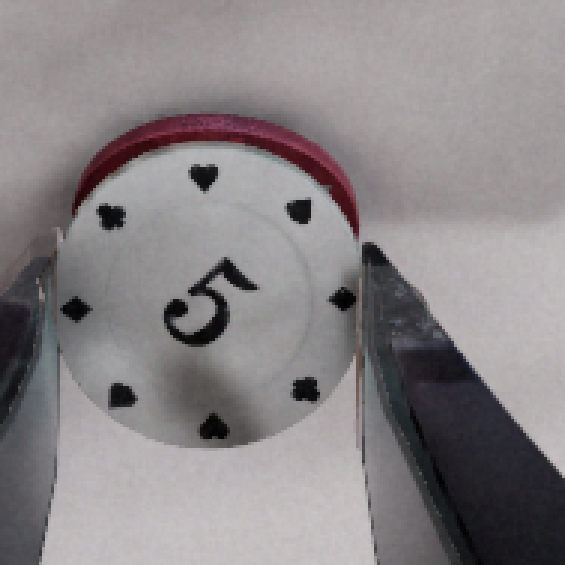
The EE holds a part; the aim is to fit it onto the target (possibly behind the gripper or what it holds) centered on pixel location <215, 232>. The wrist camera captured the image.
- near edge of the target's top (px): (222,128)
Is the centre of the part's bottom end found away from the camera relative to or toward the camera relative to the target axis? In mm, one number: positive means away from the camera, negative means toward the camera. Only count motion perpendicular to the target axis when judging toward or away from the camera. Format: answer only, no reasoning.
0
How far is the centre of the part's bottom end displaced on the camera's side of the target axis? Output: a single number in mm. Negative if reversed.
0
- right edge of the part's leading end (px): (363,299)
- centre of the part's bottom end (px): (209,289)
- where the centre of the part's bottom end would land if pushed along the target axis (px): (213,230)
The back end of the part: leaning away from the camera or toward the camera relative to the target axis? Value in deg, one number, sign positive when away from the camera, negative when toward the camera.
-27
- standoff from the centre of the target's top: 9 mm
